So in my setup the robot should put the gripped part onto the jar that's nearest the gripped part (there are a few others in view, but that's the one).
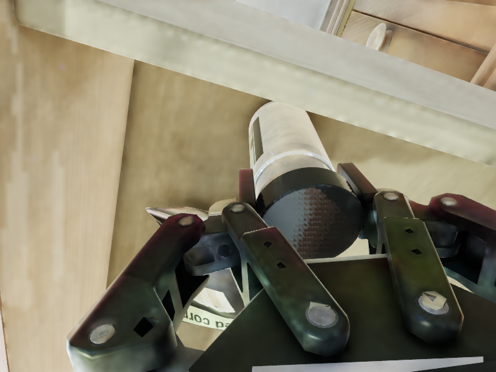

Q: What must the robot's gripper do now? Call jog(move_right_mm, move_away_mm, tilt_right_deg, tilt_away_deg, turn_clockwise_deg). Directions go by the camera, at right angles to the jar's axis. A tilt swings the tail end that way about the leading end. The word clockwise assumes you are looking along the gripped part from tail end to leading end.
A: jog(-1.6, 2.4, -4, -4, 0)
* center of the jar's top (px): (298, 205)
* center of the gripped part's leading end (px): (303, 210)
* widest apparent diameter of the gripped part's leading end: 103 px
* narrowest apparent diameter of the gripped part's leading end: 77 px
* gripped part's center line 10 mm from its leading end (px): (309, 225)
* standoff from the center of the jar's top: 8 mm
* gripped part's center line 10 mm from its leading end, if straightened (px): (307, 224)
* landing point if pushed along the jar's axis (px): (301, 200)
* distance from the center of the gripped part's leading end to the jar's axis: 3 mm
